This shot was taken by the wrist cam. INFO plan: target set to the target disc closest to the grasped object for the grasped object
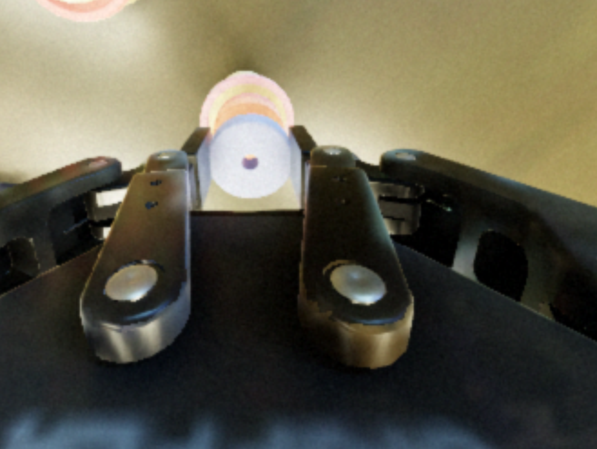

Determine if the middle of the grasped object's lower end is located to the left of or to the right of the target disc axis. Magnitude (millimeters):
left, 1 mm
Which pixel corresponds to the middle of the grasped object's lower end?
(250, 151)
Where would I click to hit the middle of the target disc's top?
(249, 137)
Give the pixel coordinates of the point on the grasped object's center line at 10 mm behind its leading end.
(250, 161)
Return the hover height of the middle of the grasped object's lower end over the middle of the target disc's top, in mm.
16 mm
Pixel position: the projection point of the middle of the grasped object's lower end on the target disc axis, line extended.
(251, 151)
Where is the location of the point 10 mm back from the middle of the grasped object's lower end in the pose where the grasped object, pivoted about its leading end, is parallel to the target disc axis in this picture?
(251, 161)
